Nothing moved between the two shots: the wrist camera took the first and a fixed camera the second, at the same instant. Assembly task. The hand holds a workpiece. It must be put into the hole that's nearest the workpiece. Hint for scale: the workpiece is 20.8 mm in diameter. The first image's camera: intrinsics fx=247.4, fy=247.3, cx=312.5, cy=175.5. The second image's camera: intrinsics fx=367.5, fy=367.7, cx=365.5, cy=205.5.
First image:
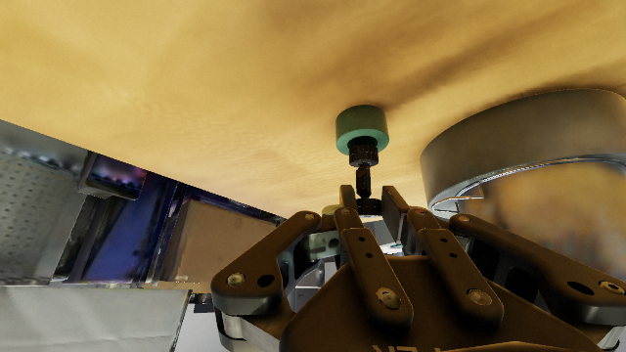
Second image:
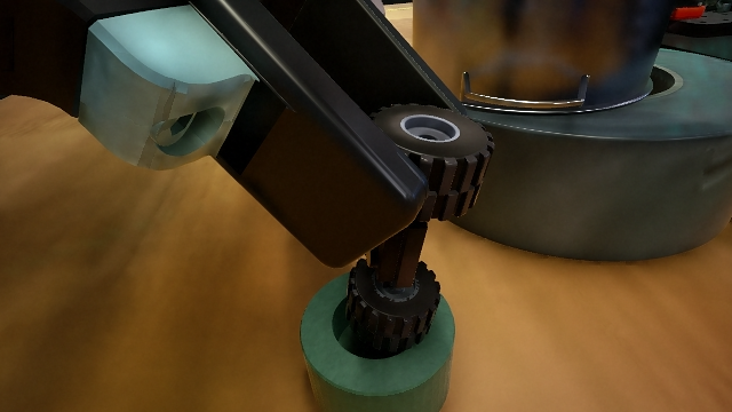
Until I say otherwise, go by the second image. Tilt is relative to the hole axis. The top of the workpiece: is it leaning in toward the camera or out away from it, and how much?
In toward the camera, 5 degrees
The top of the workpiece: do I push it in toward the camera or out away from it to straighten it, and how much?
Out away from the camera, 5 degrees
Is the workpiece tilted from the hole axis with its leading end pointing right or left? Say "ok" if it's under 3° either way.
Left
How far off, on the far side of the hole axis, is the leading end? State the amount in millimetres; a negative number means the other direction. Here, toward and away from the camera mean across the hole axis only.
-0.4
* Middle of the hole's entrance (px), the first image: (362, 144)
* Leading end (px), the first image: (363, 149)
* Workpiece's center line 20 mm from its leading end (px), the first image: (364, 175)
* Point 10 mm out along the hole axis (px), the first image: (363, 156)
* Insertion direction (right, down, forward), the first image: [0.01, -0.91, 0.42]
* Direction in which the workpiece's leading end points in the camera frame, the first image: [0.01, -0.97, 0.25]
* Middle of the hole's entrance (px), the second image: (376, 319)
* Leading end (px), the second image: (388, 313)
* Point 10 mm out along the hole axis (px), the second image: (374, 290)
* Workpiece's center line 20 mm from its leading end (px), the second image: (401, 254)
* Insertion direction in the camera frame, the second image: [0.07, 0.83, 0.55]
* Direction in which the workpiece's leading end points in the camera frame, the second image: [-0.10, 0.78, 0.61]
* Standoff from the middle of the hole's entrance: 2.4 mm
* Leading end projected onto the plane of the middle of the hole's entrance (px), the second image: (388, 319)
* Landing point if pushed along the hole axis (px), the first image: (362, 146)
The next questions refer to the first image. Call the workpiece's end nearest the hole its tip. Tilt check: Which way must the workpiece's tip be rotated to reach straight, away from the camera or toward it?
The tip must be rotated 10° away from the camera.
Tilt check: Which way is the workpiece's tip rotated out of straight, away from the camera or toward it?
The tip is rotated 10° toward the camera.
